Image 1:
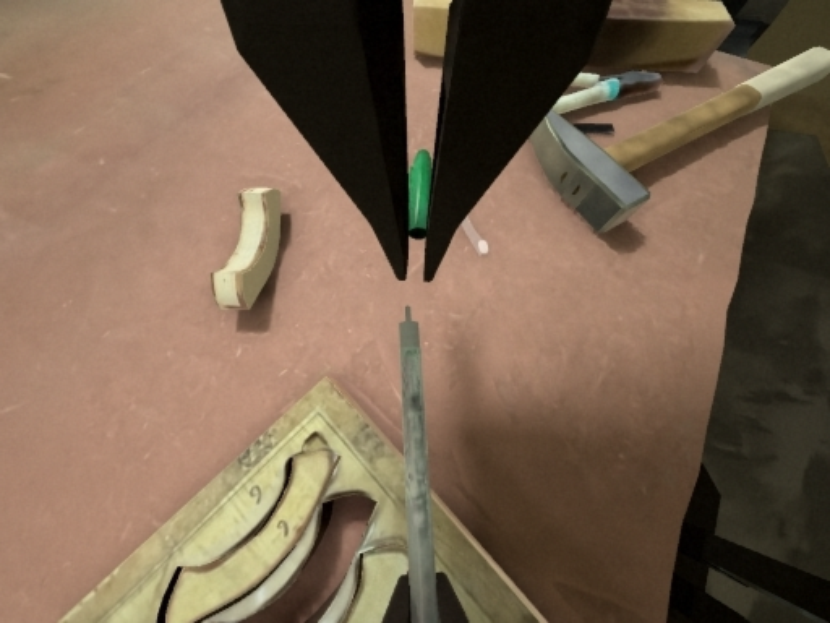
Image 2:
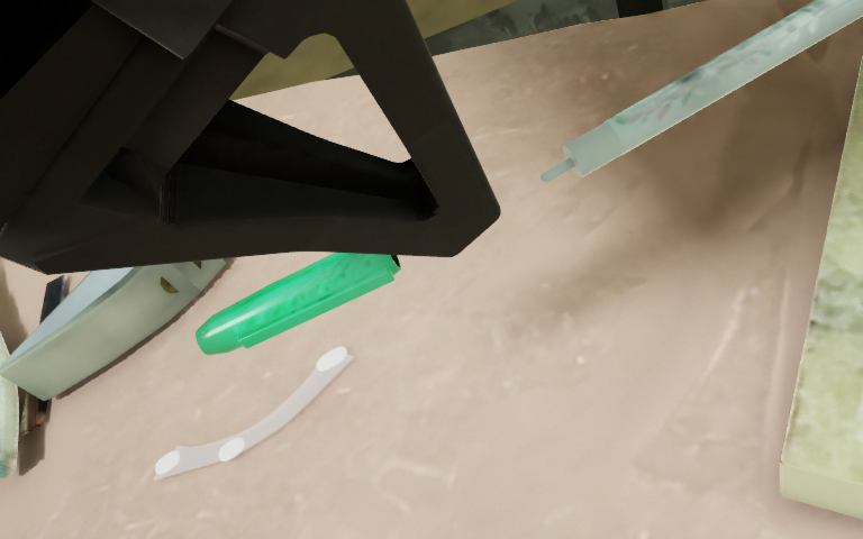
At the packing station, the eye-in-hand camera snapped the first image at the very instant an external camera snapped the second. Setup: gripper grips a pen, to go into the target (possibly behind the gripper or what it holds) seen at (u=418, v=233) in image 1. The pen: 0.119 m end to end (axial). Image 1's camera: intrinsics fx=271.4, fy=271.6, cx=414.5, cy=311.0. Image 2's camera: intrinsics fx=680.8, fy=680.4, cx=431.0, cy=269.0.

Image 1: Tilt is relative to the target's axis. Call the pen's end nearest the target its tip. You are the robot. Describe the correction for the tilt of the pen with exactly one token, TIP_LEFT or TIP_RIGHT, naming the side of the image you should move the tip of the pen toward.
TIP_RIGHT
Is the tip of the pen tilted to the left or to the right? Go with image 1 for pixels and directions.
The tip is tilted to the left.
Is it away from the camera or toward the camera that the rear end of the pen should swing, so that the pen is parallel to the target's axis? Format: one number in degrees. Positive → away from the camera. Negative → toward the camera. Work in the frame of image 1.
0
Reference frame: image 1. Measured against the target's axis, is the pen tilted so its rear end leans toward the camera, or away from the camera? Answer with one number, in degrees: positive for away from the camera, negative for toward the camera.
0
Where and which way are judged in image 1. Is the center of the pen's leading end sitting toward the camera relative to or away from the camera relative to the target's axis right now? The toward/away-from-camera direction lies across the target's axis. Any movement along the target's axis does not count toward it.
toward
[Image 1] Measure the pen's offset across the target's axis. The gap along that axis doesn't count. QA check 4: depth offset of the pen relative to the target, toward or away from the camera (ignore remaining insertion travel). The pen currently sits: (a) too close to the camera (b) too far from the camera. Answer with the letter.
a
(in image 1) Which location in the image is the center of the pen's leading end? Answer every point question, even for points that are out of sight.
(407, 305)
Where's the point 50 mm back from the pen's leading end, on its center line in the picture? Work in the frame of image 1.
(415, 454)
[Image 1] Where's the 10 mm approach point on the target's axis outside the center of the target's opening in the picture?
(416, 253)
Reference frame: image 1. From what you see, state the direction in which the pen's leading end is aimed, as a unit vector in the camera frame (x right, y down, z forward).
[-0.06, -0.94, 0.34]
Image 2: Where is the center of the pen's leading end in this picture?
(541, 180)
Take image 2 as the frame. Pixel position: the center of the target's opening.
(391, 251)
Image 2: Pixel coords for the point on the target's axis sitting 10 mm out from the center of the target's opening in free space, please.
(434, 230)
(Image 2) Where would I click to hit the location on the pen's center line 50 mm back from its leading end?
(760, 53)
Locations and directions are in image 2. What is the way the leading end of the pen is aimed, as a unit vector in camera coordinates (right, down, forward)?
[-0.87, 0.50, 0.02]
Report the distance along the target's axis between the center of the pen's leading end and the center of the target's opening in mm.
34 mm
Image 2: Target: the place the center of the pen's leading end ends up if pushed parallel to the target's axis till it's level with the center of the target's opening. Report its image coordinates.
(390, 253)
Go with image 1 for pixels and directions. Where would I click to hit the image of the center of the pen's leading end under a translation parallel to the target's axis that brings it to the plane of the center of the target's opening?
(413, 231)
